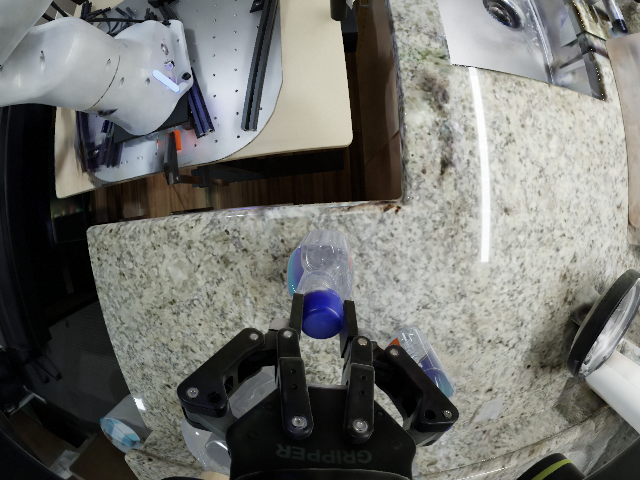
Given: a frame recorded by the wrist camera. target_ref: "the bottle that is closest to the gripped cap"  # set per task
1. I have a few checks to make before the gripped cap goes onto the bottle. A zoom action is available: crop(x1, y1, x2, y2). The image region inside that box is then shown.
crop(270, 260, 370, 360)
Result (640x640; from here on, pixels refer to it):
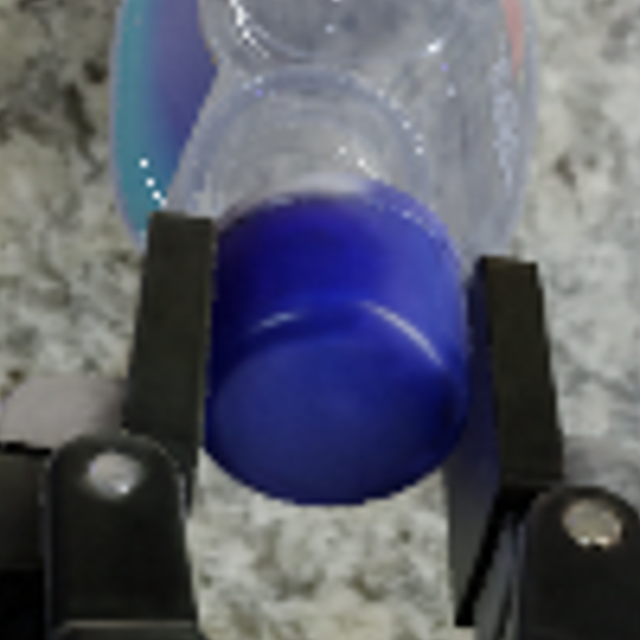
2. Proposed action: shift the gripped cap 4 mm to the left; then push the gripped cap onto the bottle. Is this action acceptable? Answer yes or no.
No. Tilt the gripped cap's rear end 5 deg to the left and 15 deg toward the viewer, pivoting on its leading end. Then make that move, and guide it straight on.
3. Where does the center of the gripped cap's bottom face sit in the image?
[328, 283]
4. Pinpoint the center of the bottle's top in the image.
[297, 238]
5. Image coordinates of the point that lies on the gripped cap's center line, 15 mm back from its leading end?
[328, 368]
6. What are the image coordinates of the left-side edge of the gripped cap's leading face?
[193, 268]
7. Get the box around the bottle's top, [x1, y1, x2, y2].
[193, 138, 402, 334]
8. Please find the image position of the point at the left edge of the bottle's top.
[192, 220]
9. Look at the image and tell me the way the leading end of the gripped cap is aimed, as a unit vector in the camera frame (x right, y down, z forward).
[0.00, -0.42, 0.91]
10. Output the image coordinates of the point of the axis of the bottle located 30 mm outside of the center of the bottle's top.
[277, 339]
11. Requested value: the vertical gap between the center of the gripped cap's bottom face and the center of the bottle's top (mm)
13
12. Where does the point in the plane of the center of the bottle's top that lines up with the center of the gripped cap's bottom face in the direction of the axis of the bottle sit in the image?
[334, 243]
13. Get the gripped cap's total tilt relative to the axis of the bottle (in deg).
16
